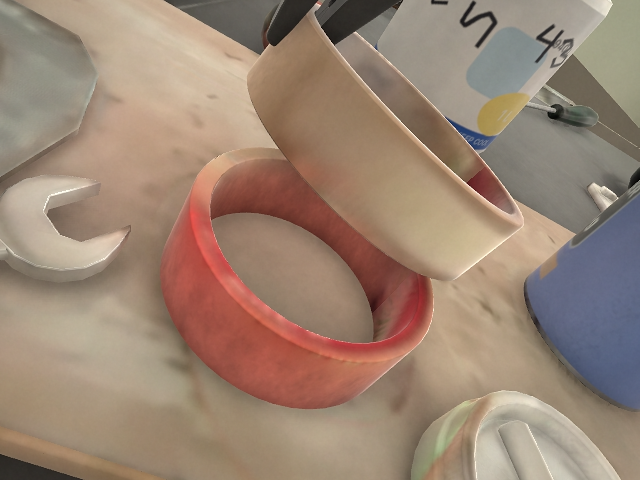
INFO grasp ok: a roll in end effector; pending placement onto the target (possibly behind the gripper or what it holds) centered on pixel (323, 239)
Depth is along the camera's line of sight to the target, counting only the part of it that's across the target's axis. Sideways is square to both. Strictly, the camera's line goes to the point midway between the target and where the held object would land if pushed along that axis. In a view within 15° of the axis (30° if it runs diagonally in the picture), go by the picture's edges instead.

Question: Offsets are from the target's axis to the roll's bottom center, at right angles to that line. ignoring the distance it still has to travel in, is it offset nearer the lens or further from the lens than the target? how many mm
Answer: further from the lens, 18 mm
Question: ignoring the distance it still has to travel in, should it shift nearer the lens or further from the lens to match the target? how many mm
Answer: nearer the lens, 18 mm
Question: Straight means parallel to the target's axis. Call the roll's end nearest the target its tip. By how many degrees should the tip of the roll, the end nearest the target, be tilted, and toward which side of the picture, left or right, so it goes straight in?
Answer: 8° to the right
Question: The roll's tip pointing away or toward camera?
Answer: toward
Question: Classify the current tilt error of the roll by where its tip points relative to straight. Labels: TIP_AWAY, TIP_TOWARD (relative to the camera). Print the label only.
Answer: TIP_TOWARD
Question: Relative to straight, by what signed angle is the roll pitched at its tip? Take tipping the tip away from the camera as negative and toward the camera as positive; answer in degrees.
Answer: +12°
